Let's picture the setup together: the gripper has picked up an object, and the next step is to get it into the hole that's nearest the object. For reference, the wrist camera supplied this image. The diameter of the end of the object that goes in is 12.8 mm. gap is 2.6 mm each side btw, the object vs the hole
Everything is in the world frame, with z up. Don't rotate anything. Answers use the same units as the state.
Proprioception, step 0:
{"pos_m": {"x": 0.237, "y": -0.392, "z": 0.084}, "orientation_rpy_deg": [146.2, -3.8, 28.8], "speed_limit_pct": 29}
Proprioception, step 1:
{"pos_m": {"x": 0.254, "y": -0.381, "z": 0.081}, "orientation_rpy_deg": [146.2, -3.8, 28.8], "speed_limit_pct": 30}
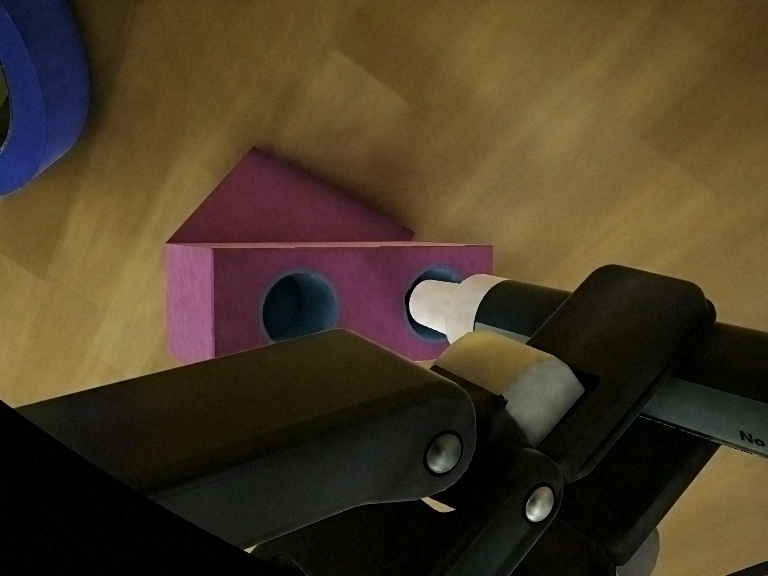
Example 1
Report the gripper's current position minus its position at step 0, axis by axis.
{"x": 0.017, "y": 0.011, "z": -0.003}

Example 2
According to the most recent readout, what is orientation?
[146.2, -3.8, 28.8]
